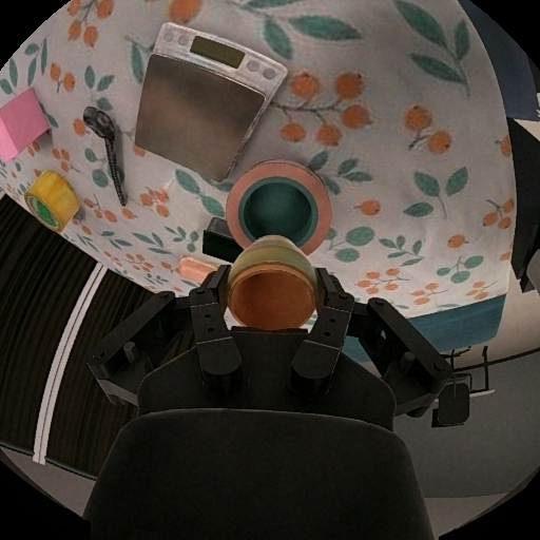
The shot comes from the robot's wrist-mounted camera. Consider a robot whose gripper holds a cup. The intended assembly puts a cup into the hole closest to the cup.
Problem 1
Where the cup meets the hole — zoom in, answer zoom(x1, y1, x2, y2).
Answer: zoom(180, 90, 400, 310)
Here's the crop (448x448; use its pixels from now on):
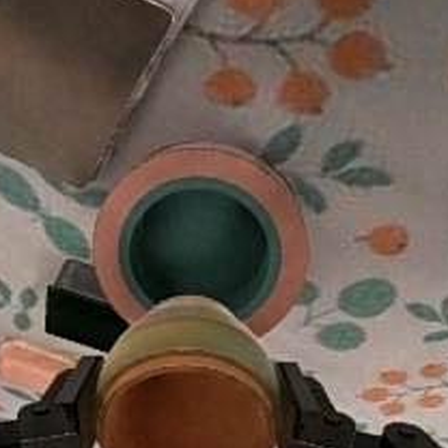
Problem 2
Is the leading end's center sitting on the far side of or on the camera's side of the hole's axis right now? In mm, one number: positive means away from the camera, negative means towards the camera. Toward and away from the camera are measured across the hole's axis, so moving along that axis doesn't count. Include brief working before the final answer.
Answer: Leading end at (190, 342), hole at (198, 257)
Gap along the axis ≈ 27.6 mm
Pushed straight in, it lands at (197, 311)
Its miss has a component of 52.6 px away from the camera
Scale that way ≈ 2.17 px/mm
Offset = 52.6 / 2.17 = 24.2 mm
Answer: +24.2
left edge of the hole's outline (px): (130, 240)
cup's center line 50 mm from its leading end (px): (186, 427)
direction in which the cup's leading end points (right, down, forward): [0.03, -0.54, 0.84]
